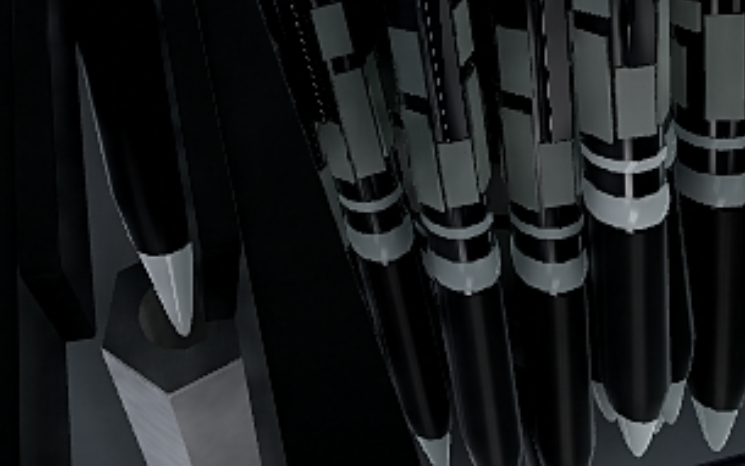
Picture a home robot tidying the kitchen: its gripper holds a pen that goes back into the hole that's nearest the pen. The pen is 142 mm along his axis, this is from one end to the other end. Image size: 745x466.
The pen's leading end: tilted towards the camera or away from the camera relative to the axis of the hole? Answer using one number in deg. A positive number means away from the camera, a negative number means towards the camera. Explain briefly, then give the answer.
Leading end at (184, 332)
30 mm back along its center line: (141, 134)
If it were straight, that would be at (143, 188)
The difference has a component of 63.4 px away from the camera
At about 6.16 px/mm, that's 63.4 / 6.16 = 10.3 mm
Its rear end leans asin(10.3 / 30) = 20° that way, so its leading end points towards the camera
Answer: -20
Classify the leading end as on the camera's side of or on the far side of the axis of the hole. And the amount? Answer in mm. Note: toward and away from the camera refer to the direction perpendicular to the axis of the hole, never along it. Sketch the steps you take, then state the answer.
Leading end at (184, 332), hole at (178, 310)
Gap along the axis ≈ 1.9 mm
Pushed straight in, it lands at (186, 339)
Its miss has a component of 30.5 px towards the camera
Scale that way ≈ 6.62 px/mm
Offset = 30.5 / 6.62 = 4.6 mm
Answer: 4.6 mm to the camera's side
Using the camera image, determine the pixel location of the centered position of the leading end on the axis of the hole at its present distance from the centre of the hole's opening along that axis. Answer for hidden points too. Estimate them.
(176, 302)
